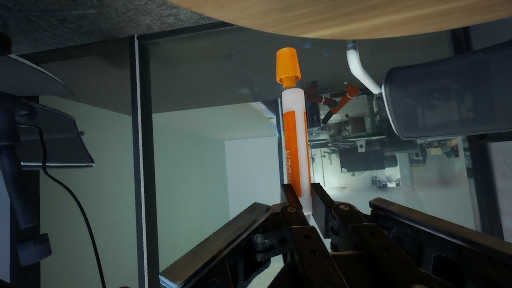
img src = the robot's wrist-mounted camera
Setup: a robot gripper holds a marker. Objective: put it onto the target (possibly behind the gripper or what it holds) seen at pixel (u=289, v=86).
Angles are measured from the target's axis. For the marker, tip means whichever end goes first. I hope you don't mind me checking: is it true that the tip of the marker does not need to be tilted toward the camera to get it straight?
No
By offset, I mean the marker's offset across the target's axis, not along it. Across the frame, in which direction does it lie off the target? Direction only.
right
